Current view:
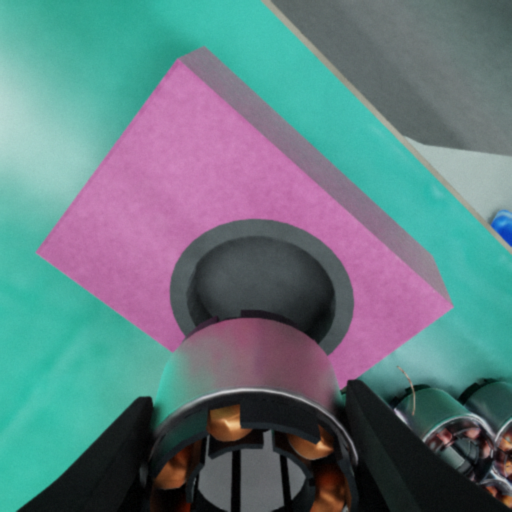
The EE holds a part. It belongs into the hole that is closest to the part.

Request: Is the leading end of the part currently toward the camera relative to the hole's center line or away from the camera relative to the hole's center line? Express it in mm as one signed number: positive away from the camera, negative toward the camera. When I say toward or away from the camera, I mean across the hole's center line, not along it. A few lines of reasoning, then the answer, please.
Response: Leading end at (248, 377), hole at (260, 303)
Gap along the axis ≈ 34.9 mm
Pushed straight in, it lands at (262, 305)
Its miss has a component of 1.0 px away from the camera
Scale that way ≈ 2.58 px/mm
Offset = 1.0 / 2.58 = 0.4 mm
Answer: 0.4
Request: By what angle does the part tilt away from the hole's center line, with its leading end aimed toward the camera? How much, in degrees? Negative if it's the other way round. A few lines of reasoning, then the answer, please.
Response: If it were straight, the part would be seen about 42° from end-on
It's seen about 36° from end-on
Its rear end leans 42 - 36 = 6° toward the camera, so its leading end points away from the camera
Answer: -6
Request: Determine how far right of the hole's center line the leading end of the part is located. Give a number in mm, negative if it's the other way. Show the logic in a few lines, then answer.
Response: Leading end at (248, 377), hole at (260, 303)
Gap along the axis ≈ 34.9 mm
Pushed straight in, it lands at (262, 305)
Its miss has a component of 2.5 px right
Scale that way ≈ 3.09 px/mm
Offset = 2.5 / 3.09 = 0.8 mm
Answer: 0.8
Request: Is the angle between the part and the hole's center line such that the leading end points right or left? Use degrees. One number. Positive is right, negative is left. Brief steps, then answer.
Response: Leading end at (248, 377)
30 mm back along its center line: (250, 464)
If it were straight, that would be at (230, 473)
The difference has a component of 17.4 px right
At about 4.77 px/mm, that's 17.4 / 4.77 = 3.6 mm
Its rear end leans asin(3.6 / 30) = 7° that way, so its leading end points left
Answer: -7
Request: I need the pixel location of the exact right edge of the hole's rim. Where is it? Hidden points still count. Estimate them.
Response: (334, 318)
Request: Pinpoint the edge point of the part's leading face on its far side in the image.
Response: (237, 438)
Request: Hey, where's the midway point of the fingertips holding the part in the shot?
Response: (249, 408)
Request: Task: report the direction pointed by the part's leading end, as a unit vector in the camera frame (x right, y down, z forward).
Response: [-0.02, -0.38, 0.93]
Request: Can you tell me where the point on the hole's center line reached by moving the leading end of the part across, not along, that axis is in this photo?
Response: (245, 376)
